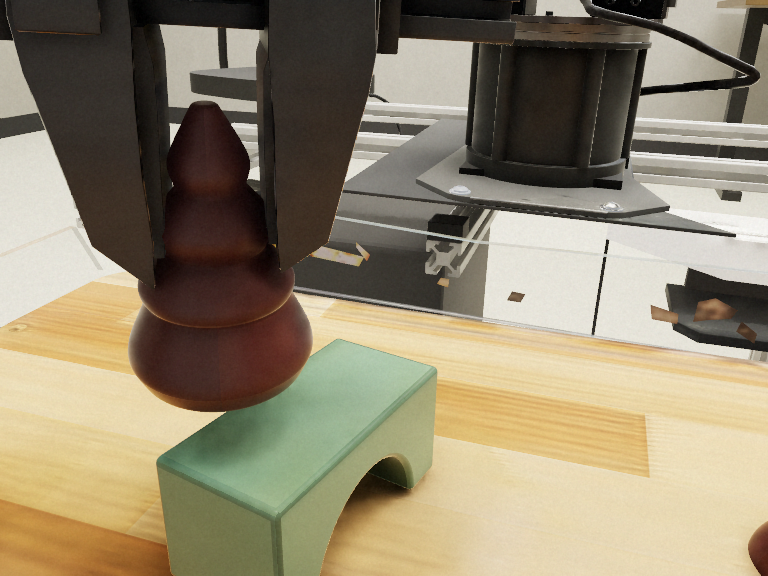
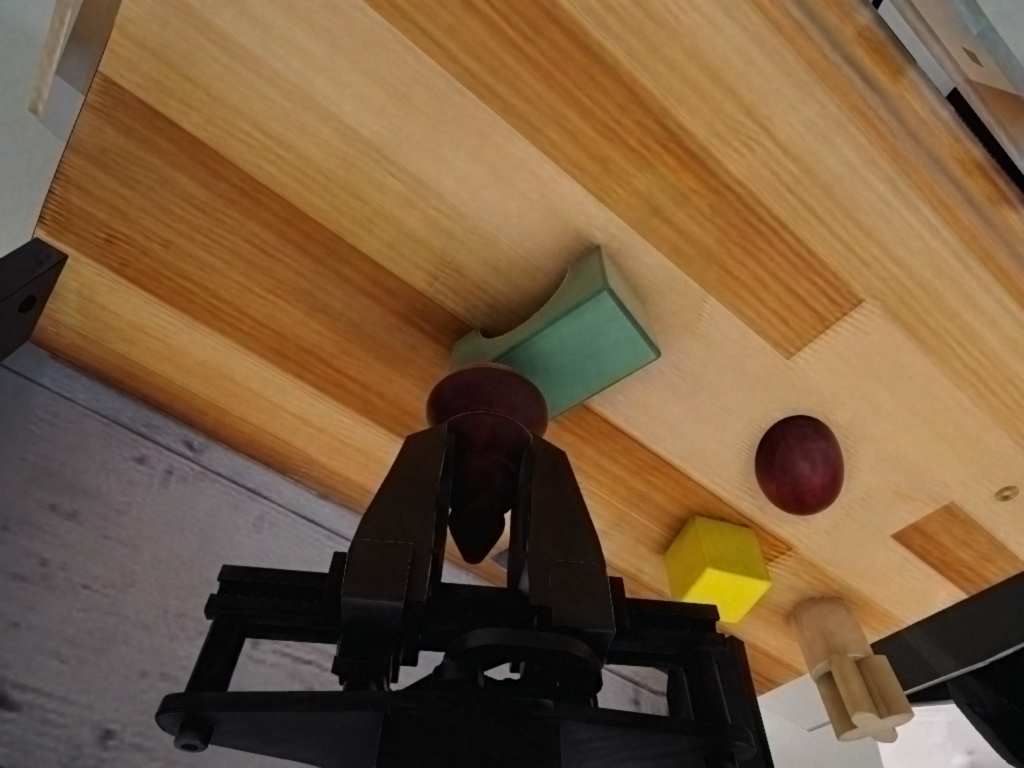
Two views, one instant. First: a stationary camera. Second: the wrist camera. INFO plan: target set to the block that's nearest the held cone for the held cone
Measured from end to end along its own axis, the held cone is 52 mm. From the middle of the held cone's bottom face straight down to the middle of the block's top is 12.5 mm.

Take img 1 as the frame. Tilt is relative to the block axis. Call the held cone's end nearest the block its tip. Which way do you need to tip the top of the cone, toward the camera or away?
away
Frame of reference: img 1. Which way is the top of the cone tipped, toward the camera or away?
toward
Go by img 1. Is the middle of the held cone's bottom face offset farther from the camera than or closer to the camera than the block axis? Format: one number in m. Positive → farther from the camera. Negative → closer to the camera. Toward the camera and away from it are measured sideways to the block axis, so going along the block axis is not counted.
-0.0032
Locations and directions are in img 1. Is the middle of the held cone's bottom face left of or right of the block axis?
Left
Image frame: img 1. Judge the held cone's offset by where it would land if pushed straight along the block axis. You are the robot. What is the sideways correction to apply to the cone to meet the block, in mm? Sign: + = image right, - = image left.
+17.3 mm
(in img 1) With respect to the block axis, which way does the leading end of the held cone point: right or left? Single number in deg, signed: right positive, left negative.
-1
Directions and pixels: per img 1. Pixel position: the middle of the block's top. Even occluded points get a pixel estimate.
(313, 405)
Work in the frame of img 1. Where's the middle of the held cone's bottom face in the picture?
(225, 367)
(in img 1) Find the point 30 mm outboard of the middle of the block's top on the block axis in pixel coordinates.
(310, 274)
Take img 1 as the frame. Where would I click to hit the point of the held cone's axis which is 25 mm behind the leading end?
(216, 253)
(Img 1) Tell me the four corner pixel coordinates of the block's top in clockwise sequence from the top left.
(151, 456), (337, 335), (440, 365), (276, 516)
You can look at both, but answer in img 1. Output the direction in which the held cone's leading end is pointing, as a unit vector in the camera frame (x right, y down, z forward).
[-0.05, 0.87, 0.49]
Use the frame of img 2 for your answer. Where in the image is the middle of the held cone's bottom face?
(488, 399)
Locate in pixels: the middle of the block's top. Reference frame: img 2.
(550, 375)
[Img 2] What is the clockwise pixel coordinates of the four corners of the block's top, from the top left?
(441, 392), (608, 284), (664, 357), (502, 450)
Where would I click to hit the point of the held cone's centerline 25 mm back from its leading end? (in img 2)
(482, 468)
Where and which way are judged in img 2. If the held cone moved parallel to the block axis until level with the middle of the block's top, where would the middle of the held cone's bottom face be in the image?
(491, 374)
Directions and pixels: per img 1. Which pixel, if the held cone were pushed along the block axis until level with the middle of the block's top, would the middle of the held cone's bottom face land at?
(229, 421)
